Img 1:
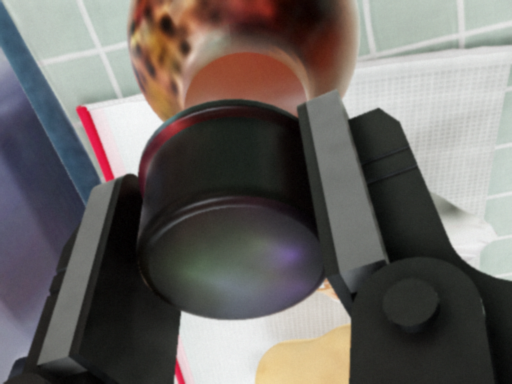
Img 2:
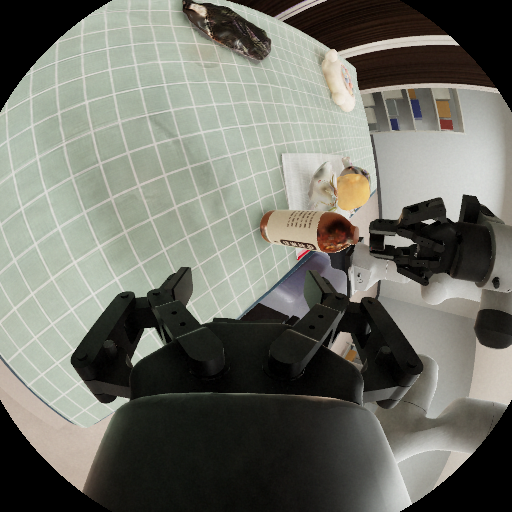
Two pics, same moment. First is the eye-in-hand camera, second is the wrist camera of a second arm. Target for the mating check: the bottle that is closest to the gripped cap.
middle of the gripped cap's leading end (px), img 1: [233, 177]
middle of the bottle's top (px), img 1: [246, 112]
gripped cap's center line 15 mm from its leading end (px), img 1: [236, 239]
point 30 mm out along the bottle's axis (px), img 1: [248, 195]
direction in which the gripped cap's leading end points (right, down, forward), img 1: [-0.05, -0.68, 0.73]
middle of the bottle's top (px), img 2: [356, 235]
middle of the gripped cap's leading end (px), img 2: [370, 238]
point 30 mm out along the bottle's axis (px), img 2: [375, 238]
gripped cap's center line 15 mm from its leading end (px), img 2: [380, 239]
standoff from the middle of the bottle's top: 22 mm
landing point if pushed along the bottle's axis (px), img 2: [356, 236]
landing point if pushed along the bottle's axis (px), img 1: [234, 119]

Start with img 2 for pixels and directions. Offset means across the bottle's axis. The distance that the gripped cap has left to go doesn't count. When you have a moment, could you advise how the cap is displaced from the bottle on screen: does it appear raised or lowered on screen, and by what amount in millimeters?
Lowered, 2 mm

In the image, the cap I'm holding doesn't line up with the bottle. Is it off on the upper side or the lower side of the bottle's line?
lower

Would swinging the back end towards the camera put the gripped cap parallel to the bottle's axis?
yes

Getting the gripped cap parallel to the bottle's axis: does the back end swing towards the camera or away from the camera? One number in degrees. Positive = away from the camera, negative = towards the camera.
-6.7

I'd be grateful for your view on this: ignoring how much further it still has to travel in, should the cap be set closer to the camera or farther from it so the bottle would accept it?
closer

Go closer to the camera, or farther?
Closer.

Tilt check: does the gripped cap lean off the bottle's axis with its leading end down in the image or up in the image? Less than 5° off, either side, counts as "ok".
ok

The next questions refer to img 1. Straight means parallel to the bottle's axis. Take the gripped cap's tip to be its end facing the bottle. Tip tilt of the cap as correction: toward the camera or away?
As correction, the tip should be tilted 7.2° away from the camera.
